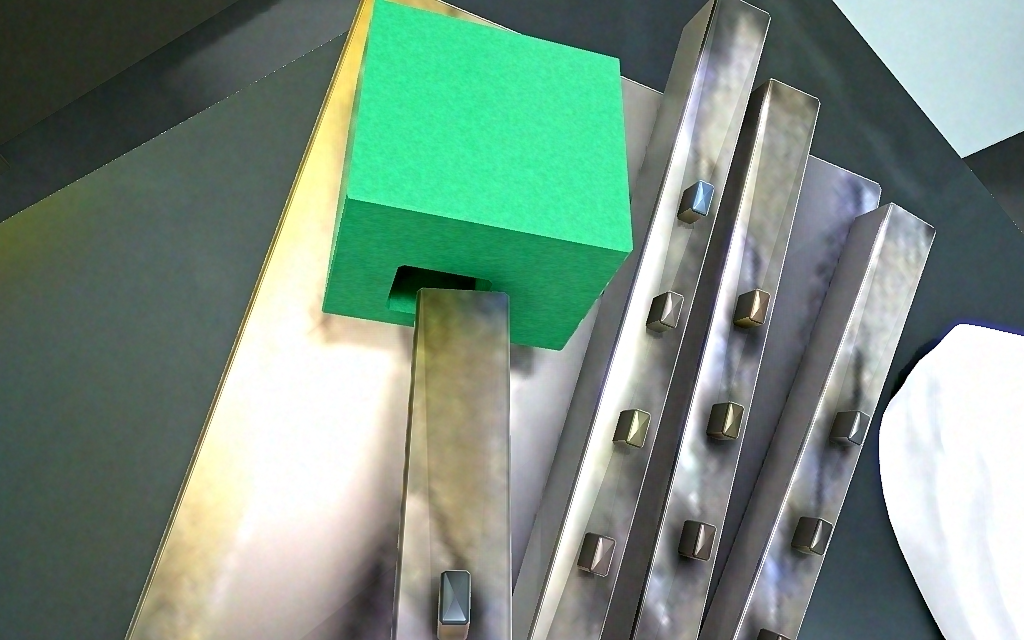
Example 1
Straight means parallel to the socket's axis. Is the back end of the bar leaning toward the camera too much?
Yes
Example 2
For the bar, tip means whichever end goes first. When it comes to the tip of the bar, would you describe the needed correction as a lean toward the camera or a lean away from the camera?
Toward
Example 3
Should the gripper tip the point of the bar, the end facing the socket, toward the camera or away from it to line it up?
Toward the camera
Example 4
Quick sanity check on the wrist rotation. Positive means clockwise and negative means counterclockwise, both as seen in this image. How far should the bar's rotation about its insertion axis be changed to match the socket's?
11°
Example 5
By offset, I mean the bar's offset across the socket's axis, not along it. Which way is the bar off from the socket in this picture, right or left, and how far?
Right, 5 mm
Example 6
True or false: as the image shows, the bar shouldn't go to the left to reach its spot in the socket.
False
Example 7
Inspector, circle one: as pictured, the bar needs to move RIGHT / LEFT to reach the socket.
Left
